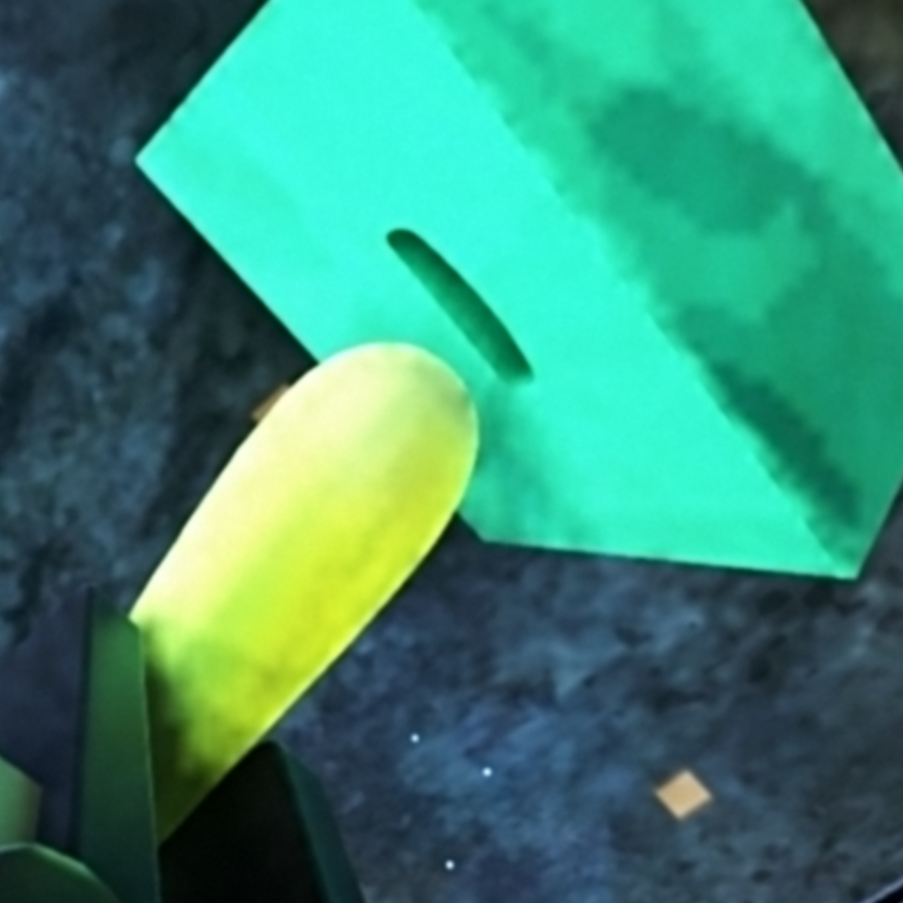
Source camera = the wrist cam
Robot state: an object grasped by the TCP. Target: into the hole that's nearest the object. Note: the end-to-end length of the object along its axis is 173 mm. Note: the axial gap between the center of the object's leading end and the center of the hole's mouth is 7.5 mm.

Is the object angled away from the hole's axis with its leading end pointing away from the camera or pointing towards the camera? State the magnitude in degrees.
8.6 deg towards
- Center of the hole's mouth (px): [466, 309]
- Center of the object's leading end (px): [441, 368]
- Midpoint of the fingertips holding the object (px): [126, 750]
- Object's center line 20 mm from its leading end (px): [327, 524]
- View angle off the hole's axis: 54.8 deg
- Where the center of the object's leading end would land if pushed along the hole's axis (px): [479, 317]
